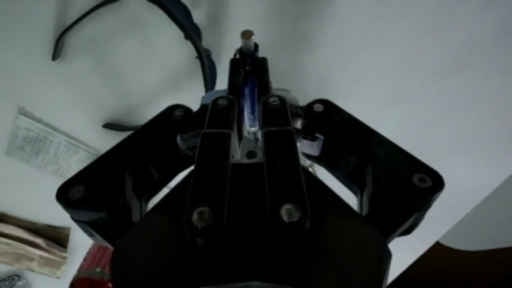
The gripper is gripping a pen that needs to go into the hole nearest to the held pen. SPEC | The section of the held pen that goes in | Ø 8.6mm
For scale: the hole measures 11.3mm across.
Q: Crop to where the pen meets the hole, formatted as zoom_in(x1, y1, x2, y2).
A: zoom_in(200, 90, 300, 190)
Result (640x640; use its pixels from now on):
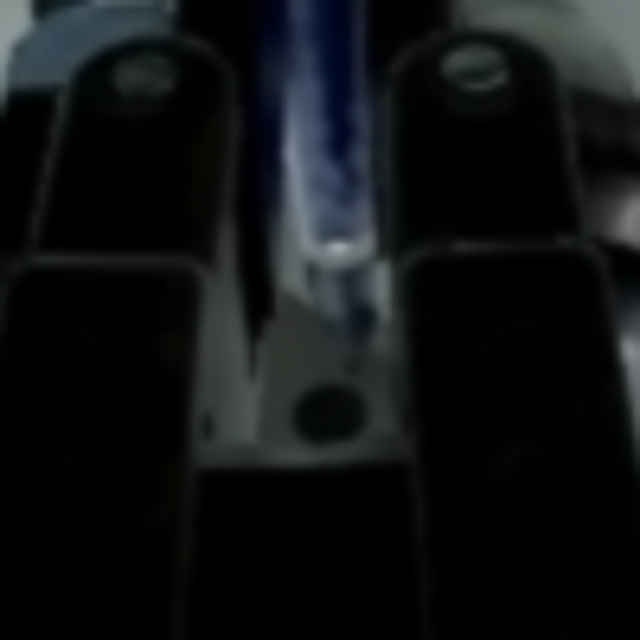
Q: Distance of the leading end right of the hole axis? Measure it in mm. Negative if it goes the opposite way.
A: 4
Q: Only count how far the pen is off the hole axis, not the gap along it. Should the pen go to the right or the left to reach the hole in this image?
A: The left
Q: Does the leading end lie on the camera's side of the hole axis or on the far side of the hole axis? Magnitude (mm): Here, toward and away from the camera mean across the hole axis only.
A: far side, 4 mm
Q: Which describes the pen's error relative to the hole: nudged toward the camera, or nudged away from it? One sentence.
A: It's nudged away from the camera.
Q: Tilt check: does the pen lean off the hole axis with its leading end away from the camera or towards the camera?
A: away
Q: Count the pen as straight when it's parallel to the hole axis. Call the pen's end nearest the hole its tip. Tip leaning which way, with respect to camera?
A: Away from the camera.
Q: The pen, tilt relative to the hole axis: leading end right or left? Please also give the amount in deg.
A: left, 1 degree
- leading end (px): (354, 371)
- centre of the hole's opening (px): (330, 415)
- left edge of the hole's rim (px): (291, 421)
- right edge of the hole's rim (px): (368, 408)
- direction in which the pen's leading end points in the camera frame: [0.03, 0.38, 0.92]
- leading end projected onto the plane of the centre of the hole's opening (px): (356, 386)
